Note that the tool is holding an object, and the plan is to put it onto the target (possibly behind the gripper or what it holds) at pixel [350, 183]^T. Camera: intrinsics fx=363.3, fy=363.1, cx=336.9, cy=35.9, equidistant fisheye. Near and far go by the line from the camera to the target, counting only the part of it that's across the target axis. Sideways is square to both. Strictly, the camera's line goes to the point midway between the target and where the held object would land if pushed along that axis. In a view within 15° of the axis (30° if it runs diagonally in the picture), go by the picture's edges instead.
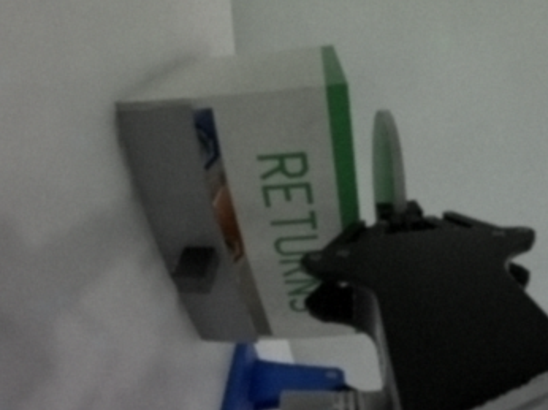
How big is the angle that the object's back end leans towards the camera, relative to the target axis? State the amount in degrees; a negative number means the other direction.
0
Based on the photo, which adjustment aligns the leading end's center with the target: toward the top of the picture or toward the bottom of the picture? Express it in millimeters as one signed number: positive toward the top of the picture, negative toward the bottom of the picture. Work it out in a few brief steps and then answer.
Leading end at [381, 190], target at [350, 183]
Gap along the axis ≈ 17.8 mm
Pushed straight on, it lands at [353, 194]
Its miss has a component of 10.7 px toward the bottom of the picture
Scale that way ≈ 1.5 px/mm
Offset = 10.7 / 1.5 = 7.1 mm
=> +7.1
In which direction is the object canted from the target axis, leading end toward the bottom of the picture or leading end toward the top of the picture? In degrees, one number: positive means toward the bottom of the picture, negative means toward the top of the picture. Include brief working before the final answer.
Leading end at [381, 190]
10 mm back along its center line: [397, 189]
If it were straight, that would be at [396, 188]
The difference has a component of 1.1 px toward the bottom of the picture
At about 1.53 px/mm, that's 1.1 / 1.53 = 0.7 mm
Its back end leans asin(0.7 / 10) = 4° that way, so its leading end points toward the top of the picture
=> -4
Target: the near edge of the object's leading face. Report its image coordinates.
[394, 190]
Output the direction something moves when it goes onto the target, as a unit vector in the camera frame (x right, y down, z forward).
[-0.99, 0.10, -0.05]
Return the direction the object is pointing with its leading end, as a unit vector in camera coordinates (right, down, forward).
[-1.00, 0.04, -0.02]
